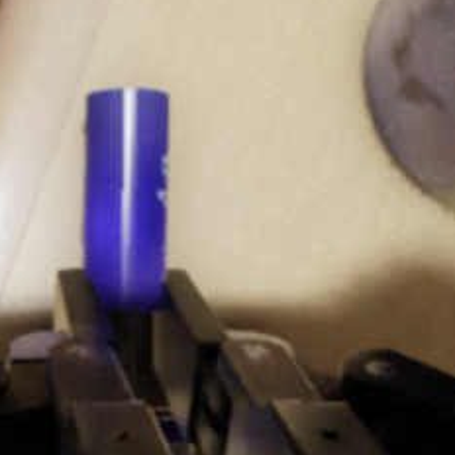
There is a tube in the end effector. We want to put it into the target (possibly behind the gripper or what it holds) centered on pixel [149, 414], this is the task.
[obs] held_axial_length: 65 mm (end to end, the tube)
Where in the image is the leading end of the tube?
(121, 390)
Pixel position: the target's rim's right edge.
(184, 413)
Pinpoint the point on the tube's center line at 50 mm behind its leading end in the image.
(126, 163)
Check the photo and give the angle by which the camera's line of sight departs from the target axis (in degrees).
82°
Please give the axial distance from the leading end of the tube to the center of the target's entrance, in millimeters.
5 mm
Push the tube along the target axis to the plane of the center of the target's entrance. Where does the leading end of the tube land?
(123, 416)
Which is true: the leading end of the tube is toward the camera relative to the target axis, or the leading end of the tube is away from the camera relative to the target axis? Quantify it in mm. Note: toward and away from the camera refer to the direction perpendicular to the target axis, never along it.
Unclear from this view: probably between 6 mm toward and 6 mm away. A closer look or another angle would help.
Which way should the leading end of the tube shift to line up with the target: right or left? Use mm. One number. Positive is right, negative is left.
6
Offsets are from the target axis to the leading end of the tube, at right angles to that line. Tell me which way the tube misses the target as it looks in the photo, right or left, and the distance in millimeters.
Left, 6 millimeters
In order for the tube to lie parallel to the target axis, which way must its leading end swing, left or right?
Right
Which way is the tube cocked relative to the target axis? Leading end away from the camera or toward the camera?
Away
